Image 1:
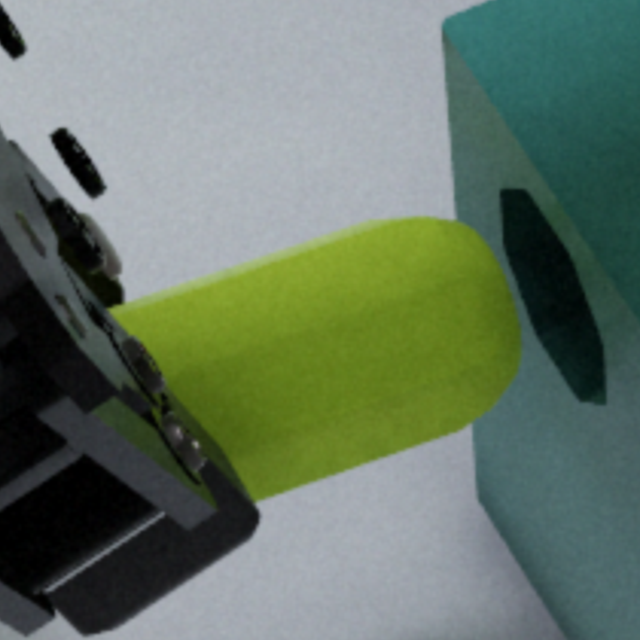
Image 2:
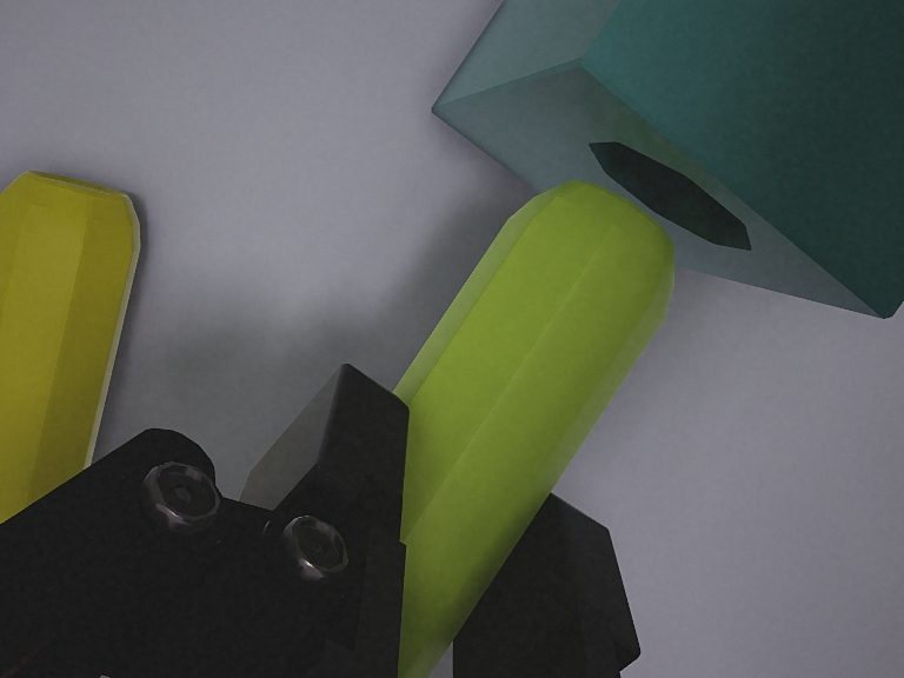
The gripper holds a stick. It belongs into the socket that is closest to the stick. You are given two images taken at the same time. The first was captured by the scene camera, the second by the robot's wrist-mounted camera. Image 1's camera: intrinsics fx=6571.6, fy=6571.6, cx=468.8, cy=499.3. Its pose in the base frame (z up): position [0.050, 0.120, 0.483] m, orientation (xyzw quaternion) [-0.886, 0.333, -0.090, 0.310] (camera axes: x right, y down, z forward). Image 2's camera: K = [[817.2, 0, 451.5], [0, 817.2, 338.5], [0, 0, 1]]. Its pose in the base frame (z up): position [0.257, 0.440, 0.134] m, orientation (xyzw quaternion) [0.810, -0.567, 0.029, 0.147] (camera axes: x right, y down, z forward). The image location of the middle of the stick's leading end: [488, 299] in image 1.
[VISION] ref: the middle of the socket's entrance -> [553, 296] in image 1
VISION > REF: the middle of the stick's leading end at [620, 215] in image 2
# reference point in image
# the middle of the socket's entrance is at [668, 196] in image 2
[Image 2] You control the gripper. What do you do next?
Tilt the stick's back end 4 degrees to the far side, pivoting on its leading end. Shift the stick 0.0031 m right. Then push it straight in.
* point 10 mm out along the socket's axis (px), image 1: [447, 340]
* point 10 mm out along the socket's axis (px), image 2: [615, 272]
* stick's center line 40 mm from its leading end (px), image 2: [416, 523]
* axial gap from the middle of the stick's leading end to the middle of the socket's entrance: 0.0046 m
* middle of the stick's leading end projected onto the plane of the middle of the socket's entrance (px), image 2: [644, 180]
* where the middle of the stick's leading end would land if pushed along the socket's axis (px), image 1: [537, 279]
